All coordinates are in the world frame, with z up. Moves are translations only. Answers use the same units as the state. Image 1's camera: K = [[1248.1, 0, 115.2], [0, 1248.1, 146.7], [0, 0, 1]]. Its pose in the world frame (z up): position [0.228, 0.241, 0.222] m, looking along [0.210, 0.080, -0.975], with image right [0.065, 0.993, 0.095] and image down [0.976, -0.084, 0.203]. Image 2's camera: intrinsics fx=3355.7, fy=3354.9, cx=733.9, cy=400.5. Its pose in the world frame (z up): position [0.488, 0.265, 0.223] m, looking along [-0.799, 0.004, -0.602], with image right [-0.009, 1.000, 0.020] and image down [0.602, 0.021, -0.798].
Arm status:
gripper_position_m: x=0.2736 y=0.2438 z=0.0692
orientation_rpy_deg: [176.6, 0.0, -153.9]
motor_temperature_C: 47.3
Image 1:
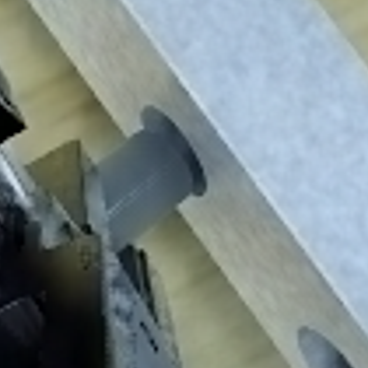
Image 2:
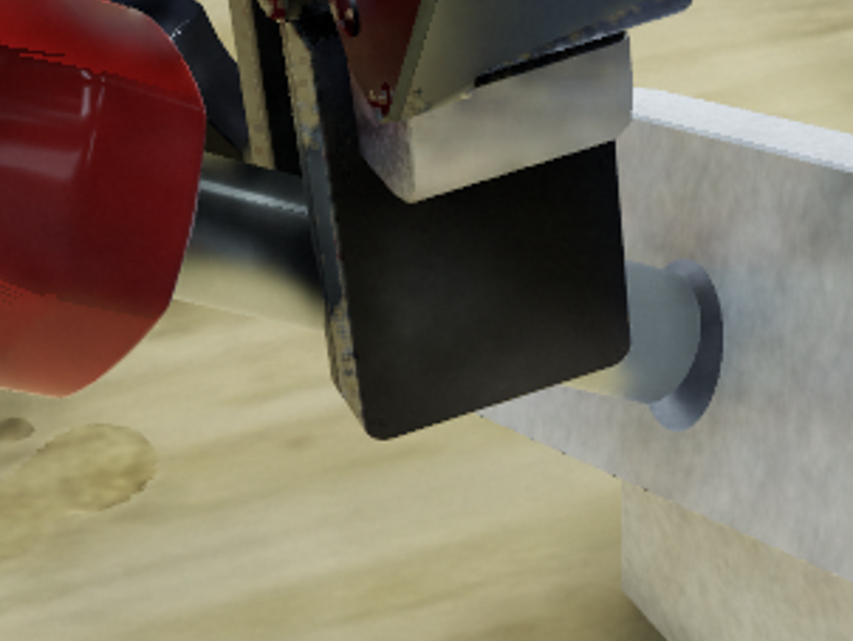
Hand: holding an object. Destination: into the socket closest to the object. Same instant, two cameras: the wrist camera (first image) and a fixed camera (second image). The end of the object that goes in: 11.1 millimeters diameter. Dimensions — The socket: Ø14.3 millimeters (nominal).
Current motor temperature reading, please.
47.3 C
